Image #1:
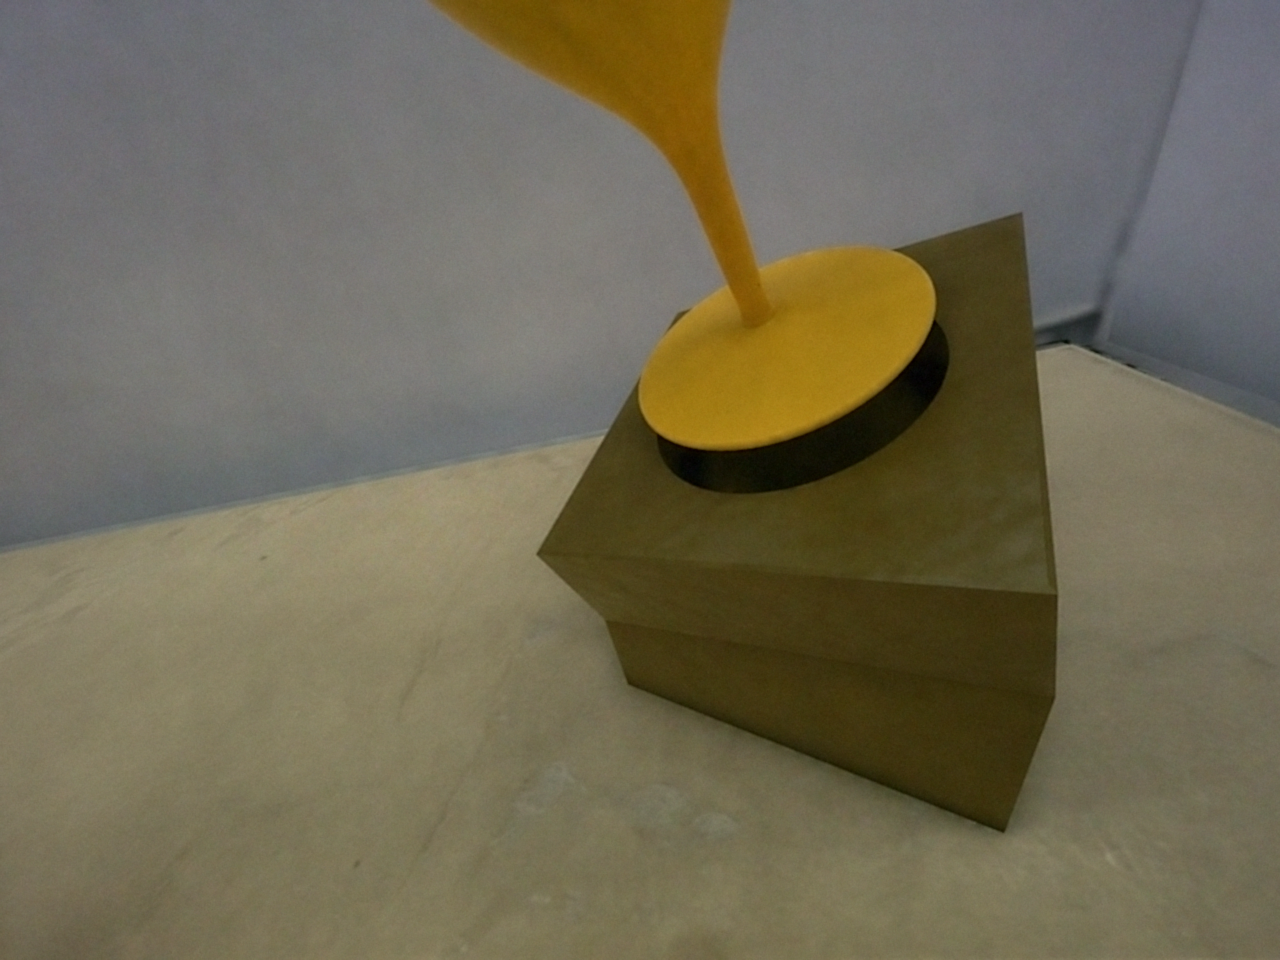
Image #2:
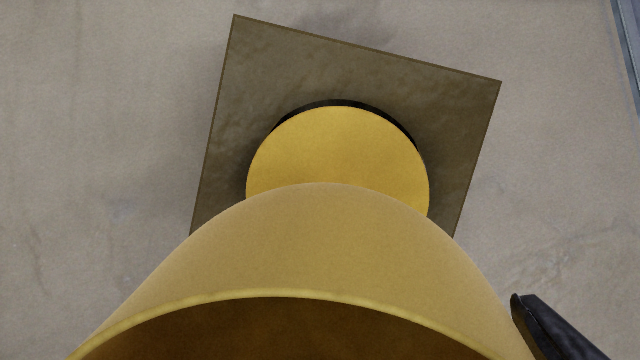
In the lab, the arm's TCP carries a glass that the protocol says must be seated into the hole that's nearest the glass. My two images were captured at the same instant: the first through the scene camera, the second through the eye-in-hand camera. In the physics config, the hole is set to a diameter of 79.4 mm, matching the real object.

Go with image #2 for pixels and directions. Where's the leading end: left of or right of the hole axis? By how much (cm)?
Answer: Right, 0.05 cm
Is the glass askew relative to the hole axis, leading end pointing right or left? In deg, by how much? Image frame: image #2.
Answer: Left, 1°
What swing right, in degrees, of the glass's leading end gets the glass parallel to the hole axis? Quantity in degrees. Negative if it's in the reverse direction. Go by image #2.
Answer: +1
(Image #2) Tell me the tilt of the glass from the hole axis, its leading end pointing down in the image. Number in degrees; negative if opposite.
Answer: -3
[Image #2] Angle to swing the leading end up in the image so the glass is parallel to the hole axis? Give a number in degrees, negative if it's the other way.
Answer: -3
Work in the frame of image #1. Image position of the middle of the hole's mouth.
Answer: (783, 384)
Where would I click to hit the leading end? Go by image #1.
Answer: (769, 343)
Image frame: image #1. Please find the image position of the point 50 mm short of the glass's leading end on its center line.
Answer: (693, 146)
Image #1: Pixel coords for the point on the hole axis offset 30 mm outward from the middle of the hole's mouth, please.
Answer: (744, 290)
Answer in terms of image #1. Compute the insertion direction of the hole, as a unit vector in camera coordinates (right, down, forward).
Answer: [0.48, 0.66, 0.58]
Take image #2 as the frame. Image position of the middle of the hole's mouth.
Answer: (337, 189)
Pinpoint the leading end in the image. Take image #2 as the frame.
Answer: (336, 196)
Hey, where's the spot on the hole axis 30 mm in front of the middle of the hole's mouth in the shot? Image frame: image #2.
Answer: (333, 207)
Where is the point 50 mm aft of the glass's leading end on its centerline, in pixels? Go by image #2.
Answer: (333, 241)
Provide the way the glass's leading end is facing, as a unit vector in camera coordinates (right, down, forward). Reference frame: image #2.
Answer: [0.05, -0.27, 0.96]
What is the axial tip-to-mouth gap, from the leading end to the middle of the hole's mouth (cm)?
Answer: 1.36 cm
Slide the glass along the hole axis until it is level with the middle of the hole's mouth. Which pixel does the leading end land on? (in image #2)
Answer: (338, 188)
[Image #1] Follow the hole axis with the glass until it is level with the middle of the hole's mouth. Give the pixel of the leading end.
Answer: (784, 383)
